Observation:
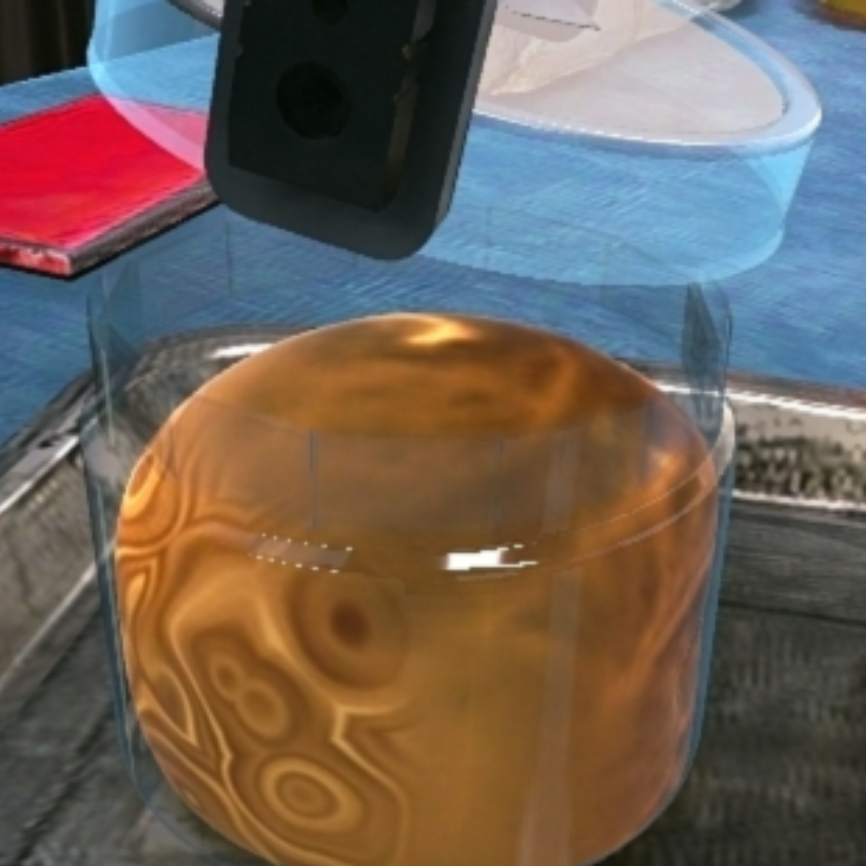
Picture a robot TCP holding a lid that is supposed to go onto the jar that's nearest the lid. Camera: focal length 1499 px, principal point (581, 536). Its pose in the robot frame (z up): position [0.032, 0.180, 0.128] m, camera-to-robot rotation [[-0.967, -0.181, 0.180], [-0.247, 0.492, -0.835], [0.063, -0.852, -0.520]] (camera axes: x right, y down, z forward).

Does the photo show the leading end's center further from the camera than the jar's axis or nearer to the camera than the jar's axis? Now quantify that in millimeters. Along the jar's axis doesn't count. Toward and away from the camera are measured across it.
4 mm further

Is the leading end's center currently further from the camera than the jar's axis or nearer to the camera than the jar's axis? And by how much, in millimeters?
4 mm further

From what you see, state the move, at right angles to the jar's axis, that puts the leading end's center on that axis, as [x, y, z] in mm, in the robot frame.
[2.9, 5.0, 0.0]

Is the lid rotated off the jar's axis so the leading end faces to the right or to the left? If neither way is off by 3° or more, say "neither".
Left

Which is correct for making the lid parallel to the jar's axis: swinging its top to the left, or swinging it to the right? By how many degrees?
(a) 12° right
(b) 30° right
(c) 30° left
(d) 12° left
d

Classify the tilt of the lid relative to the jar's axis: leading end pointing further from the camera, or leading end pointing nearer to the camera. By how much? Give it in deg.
2° further

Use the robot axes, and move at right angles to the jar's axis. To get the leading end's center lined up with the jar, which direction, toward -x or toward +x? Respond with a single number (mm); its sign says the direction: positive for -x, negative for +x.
-3

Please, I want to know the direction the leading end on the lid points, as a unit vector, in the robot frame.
[0.21, 0.03, -0.98]
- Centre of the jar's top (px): (414, 299)
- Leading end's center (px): (453, 121)
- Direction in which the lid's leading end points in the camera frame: [-0.27, 0.81, 0.52]
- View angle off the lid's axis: 72°
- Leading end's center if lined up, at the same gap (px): (415, 129)
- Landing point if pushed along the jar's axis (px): (450, 289)
